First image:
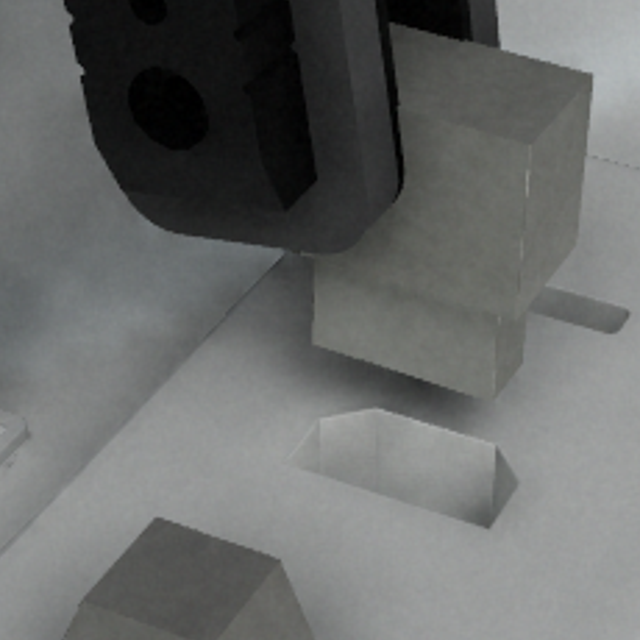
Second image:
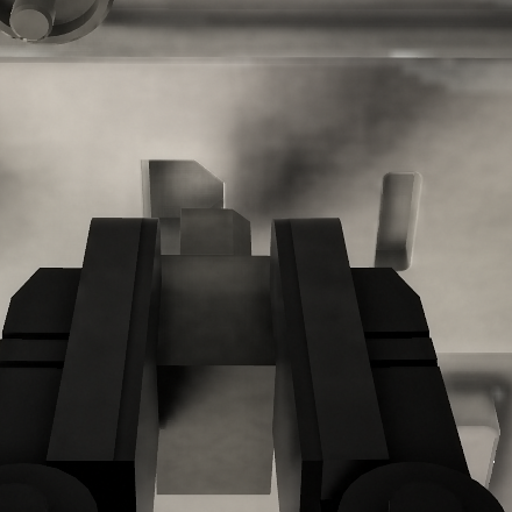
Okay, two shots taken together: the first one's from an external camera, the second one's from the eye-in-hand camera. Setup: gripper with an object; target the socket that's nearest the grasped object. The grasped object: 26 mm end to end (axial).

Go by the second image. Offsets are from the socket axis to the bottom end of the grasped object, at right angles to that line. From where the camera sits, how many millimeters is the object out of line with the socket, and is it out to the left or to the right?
3.9 mm, to the right

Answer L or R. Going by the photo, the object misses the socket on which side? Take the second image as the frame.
R

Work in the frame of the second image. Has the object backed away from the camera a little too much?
No

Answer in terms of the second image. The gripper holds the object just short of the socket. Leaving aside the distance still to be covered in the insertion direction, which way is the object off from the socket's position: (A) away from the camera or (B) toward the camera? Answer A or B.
B
